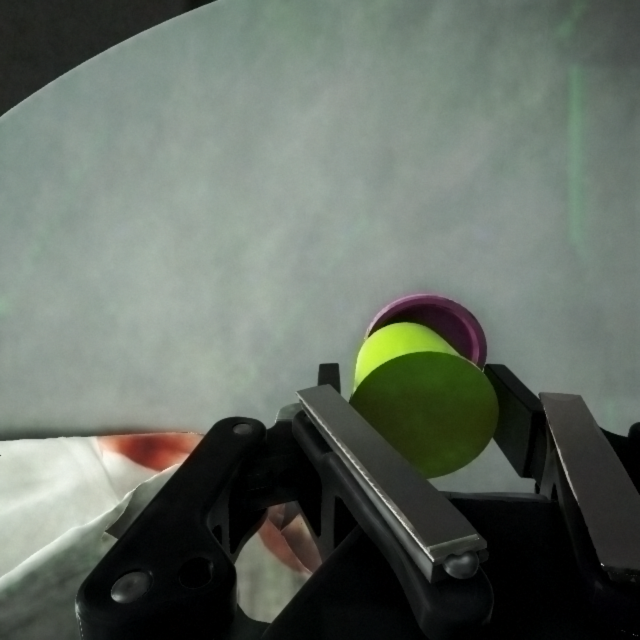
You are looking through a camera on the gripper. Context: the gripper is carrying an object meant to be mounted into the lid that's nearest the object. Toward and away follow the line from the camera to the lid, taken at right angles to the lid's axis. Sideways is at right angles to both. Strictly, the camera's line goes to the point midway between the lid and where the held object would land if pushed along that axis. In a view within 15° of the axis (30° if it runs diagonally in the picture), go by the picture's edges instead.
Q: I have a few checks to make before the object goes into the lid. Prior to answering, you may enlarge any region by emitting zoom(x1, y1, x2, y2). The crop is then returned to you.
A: zoom(220, 200, 510, 490)
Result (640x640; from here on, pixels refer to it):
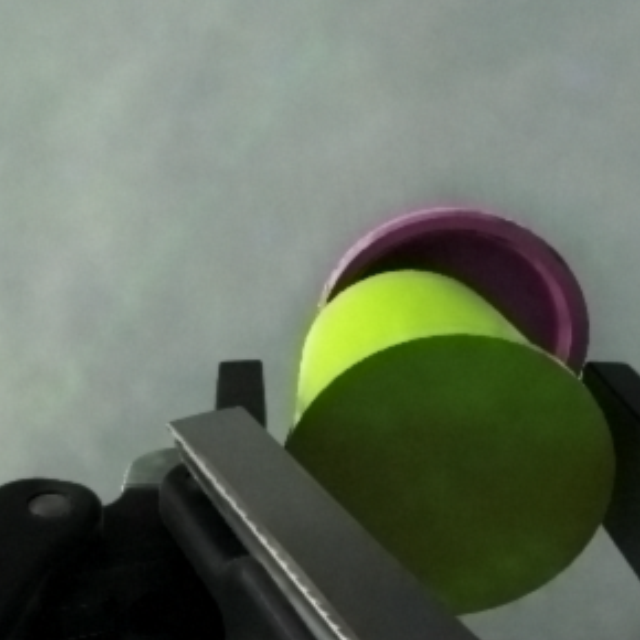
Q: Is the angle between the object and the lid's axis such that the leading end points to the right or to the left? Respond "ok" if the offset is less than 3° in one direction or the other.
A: ok
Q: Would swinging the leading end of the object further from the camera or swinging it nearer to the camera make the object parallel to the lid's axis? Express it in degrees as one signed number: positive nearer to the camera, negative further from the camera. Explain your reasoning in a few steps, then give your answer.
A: Leading end at x=402, y=359
30 mm back along its center line: x=436, y=428
If it were straight, that would be at x=420, y=410
The difference has a component of 23.0 px further from the camera
At about 6.11 px/mm, that's 23.0 / 6.11 = 3.8 mm
Its tail end leans asin(3.8 / 30) = 7° that way, so its leading end points nearer to the camera
So: -7
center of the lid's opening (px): x=451, y=337
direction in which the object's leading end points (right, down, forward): [0.00, -0.28, 0.96]
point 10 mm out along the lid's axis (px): x=459, y=351
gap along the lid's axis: 3.3 mm
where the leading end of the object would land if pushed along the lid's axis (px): x=401, y=354
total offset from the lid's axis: 9.9 mm
